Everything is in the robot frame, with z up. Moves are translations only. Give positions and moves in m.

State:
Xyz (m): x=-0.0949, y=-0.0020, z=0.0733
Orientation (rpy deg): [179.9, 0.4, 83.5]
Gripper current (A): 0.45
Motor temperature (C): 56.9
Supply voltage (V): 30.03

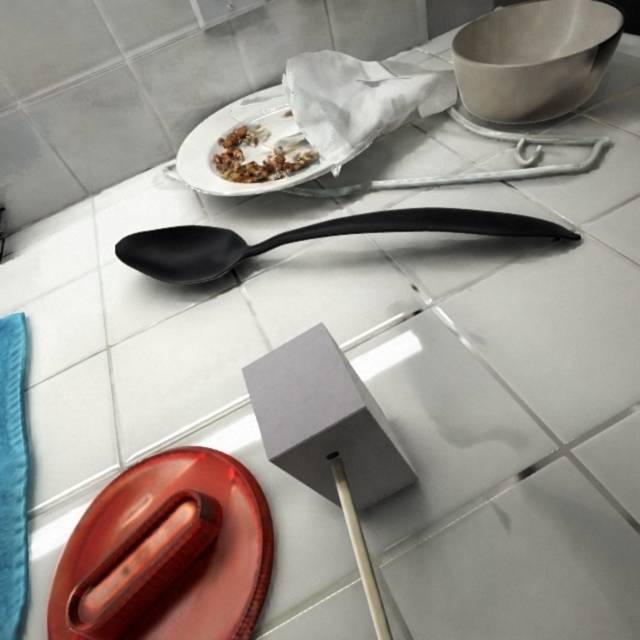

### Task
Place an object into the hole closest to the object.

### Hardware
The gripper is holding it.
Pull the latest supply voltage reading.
30.03 V
